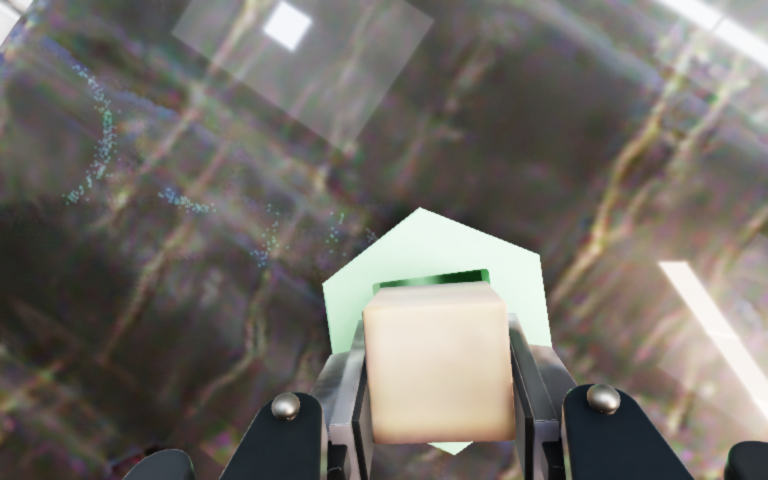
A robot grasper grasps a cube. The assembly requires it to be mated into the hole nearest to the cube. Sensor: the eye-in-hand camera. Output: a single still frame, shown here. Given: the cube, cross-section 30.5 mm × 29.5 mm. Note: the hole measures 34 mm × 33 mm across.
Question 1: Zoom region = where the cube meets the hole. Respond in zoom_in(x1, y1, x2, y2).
zoom_in(330, 190, 580, 440)
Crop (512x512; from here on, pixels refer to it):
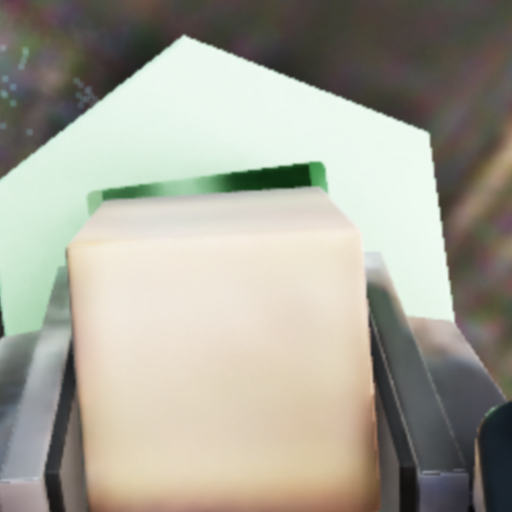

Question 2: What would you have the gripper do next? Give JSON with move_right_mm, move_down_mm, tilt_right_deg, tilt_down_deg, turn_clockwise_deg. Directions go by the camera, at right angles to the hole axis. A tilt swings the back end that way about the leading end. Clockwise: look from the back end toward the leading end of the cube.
{"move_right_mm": 0.2, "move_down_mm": -0.4, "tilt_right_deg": 1, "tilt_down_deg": 0, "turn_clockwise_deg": -4}

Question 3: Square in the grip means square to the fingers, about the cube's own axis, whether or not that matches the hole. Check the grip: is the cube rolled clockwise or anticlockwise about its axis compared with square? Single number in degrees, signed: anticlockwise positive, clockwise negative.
0
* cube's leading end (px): [218, 298]
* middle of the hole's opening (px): [219, 291]
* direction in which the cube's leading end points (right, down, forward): [0.11, -0.03, 0.99]

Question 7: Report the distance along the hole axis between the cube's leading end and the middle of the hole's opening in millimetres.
Unclear when looking along the axis: about 0 to 14 mm. A side view would help.
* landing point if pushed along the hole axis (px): [218, 293]
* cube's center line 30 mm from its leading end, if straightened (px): [226, 364]
